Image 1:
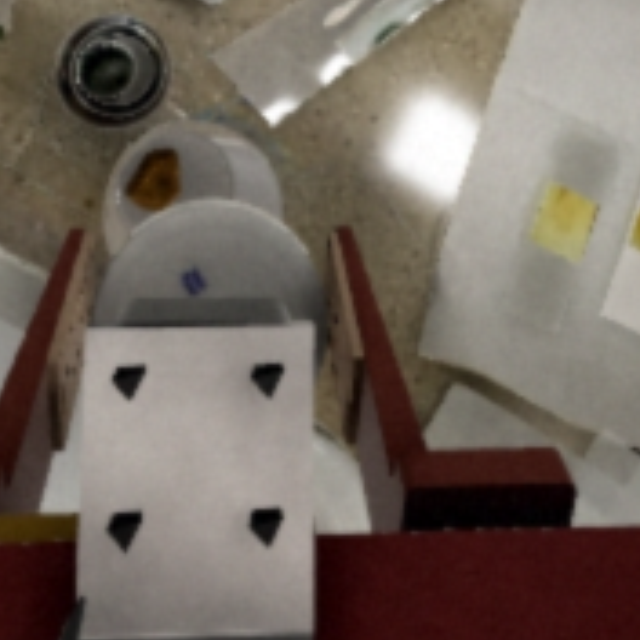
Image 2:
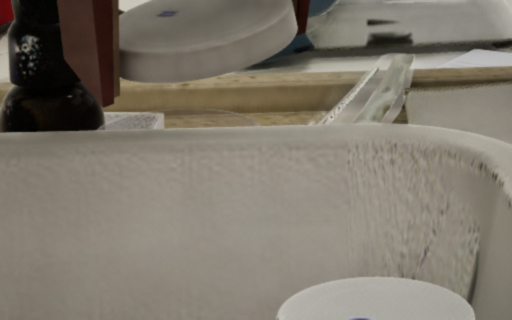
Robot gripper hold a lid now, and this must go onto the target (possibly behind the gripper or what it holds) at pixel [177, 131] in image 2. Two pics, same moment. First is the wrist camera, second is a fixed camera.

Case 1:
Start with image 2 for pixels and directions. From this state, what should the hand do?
Tilt the lid's back end 9° to the right and 5° away from the viewer, pivoting on its leading end. Shift the lid 8.3 mm to the left and 16.6 mm away from the viewer. Then slide it straight on.
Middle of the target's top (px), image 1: [195, 213]
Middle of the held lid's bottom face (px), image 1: [211, 316]
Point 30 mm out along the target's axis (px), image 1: [212, 234]
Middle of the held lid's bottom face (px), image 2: [202, 45]
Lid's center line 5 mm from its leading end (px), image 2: [198, 29]
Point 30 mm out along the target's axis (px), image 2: [172, 32]
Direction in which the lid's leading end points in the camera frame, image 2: [0.18, 0.90, 0.39]
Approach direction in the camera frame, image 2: [0.03, 0.95, 0.31]
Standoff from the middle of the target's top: 29.8 mm
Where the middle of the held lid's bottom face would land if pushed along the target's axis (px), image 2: [206, 147]
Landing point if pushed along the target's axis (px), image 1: [193, 284]
